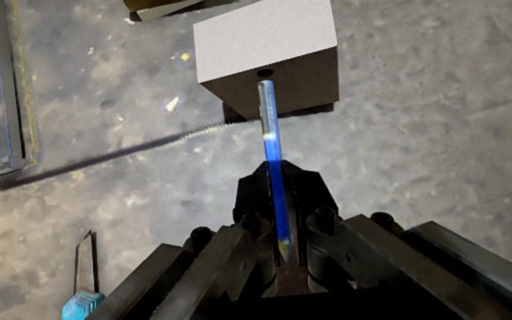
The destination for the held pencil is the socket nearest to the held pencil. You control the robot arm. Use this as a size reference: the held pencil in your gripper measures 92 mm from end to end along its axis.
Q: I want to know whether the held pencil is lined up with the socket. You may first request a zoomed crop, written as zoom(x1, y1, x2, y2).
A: zoom(210, 50, 310, 150)
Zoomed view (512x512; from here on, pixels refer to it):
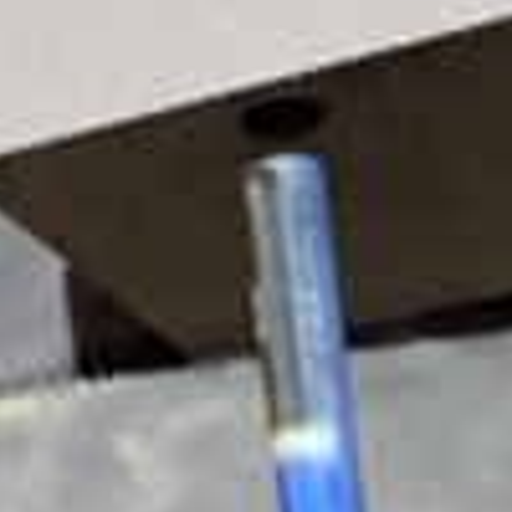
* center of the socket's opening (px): (283, 119)
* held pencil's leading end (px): (280, 168)
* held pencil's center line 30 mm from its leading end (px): (317, 468)
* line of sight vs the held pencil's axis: 74 degrees
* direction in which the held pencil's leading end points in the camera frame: [-0.12, -0.99, 0.00]
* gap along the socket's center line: 7.0 mm
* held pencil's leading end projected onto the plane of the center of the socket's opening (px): (272, 103)

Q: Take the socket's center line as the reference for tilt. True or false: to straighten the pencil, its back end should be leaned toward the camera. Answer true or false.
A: true

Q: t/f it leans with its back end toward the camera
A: false

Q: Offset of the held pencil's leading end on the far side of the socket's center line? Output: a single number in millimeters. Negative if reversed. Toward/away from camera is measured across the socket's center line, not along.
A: -3.5
